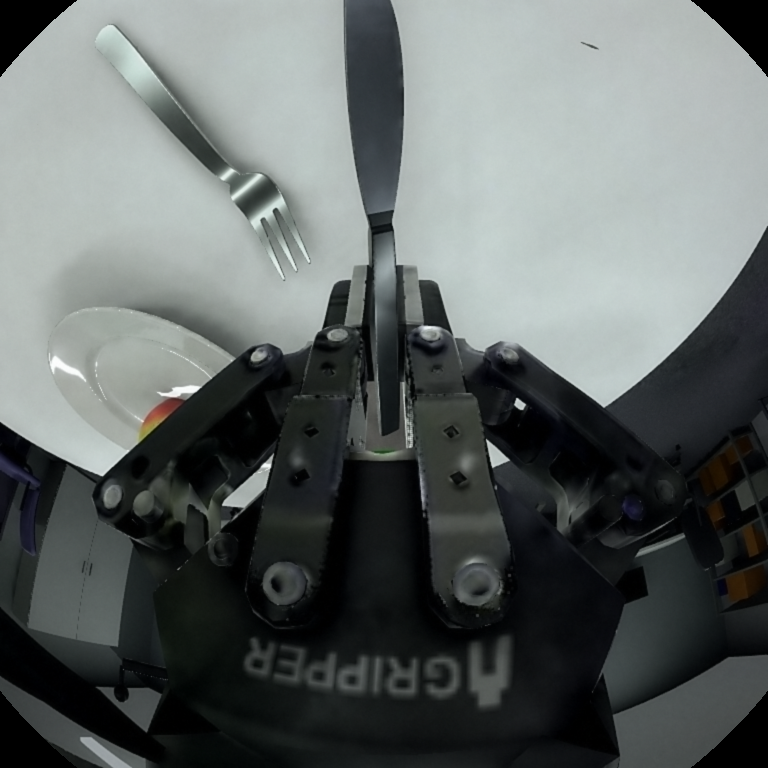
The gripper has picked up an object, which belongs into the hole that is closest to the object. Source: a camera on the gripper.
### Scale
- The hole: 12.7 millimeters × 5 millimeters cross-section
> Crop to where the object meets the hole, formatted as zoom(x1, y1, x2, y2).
zoom(320, 380, 440, 500)
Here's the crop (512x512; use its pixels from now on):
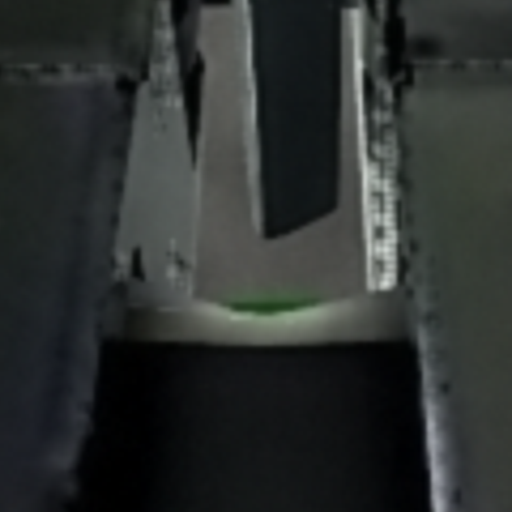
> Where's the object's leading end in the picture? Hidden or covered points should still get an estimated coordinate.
(296, 218)
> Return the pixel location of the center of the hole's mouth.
(272, 318)
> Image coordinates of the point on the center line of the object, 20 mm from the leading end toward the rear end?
(291, 117)
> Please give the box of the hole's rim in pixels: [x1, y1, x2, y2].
[227, 302, 317, 335]
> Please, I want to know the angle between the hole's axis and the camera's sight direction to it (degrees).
27
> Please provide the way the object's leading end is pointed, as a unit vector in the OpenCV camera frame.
[0.04, 0.69, 0.72]
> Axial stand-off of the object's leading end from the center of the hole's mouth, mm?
27.8 mm
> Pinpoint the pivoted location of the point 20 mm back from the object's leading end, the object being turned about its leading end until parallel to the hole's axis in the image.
(294, 128)
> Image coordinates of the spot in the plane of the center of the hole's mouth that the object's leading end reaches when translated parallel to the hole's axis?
(298, 319)
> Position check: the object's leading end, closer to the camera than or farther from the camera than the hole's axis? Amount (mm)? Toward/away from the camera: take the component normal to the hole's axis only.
0.3 mm closer
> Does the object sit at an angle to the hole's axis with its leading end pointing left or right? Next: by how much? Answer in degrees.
1° right
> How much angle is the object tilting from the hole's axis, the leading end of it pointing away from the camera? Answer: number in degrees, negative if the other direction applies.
-5
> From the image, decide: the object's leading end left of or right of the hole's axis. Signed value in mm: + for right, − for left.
+3.8
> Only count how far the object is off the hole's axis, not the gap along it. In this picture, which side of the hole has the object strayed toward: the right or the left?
It has strayed toward the right.
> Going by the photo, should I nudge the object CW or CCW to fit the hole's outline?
Nudge it 26° CW.
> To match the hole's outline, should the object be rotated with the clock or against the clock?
with
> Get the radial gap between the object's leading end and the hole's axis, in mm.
3.8
